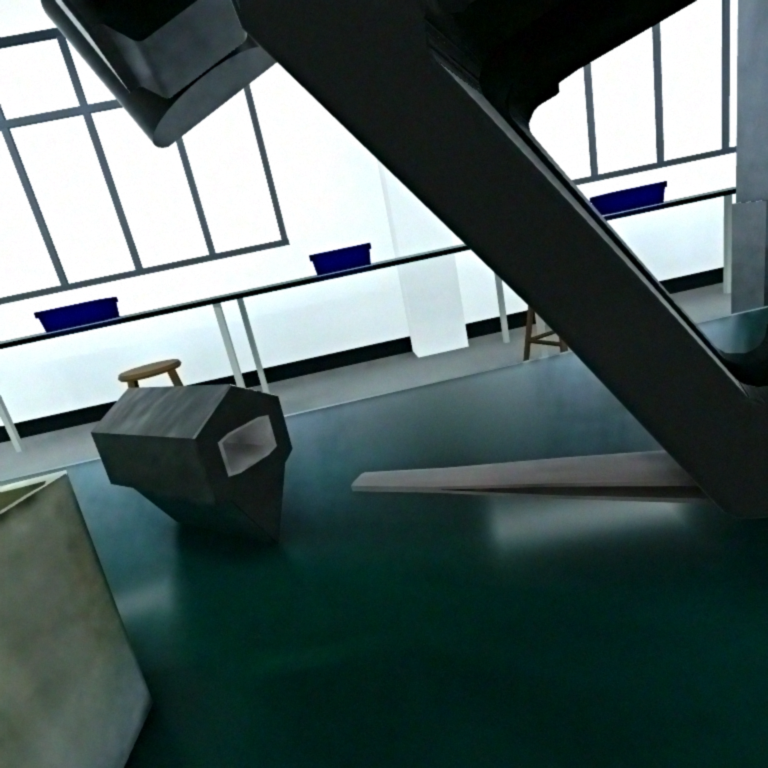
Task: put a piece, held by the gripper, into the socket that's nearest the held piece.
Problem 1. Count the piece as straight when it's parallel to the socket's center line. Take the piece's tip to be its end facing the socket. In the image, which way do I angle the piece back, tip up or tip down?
Tip up
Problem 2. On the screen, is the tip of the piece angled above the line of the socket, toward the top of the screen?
No
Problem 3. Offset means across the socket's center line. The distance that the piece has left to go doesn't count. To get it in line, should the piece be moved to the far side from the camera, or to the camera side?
To the far side from the camera, 1 mm.
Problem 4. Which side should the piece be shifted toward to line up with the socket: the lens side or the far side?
the far side
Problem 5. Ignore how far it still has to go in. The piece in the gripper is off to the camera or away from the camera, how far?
To the camera, 1 mm.
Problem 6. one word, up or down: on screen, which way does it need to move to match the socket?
up
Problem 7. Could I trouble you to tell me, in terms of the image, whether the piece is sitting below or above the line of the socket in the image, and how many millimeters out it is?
Below, 6 mm
